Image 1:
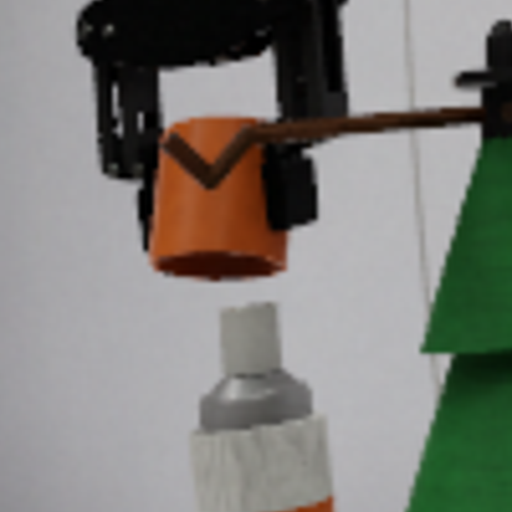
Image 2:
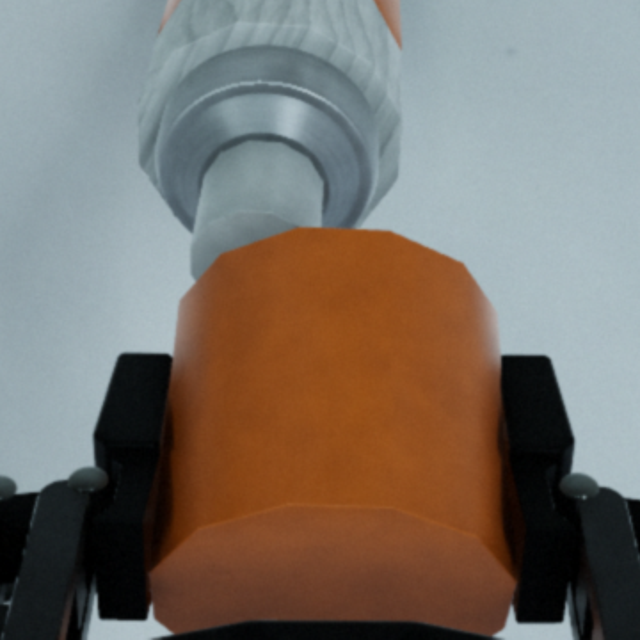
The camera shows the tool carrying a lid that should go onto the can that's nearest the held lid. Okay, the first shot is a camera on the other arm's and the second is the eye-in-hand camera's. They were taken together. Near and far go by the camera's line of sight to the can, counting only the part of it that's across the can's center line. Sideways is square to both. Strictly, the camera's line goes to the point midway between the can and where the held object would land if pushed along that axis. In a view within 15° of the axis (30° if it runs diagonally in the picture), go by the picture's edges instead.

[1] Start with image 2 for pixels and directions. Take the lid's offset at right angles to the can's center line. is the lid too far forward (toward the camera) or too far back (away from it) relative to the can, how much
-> too far back, 1 mm
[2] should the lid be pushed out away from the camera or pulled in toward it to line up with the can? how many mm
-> pulled in toward the camera, 1 mm
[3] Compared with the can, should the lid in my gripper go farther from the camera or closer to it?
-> It should go closer to the camera.
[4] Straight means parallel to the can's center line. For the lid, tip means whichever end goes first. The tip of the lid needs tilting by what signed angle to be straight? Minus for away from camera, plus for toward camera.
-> -14°
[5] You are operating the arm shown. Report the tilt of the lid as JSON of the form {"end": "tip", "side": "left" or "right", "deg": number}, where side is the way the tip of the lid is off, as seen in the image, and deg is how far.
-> {"end": "tip", "side": "left", "deg": 2}
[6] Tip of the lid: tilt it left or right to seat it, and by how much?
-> Right by 2°
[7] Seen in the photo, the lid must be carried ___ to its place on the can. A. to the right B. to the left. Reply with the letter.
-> B
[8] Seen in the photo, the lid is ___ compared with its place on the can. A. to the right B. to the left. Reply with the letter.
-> A
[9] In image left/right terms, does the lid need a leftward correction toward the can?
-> Yes
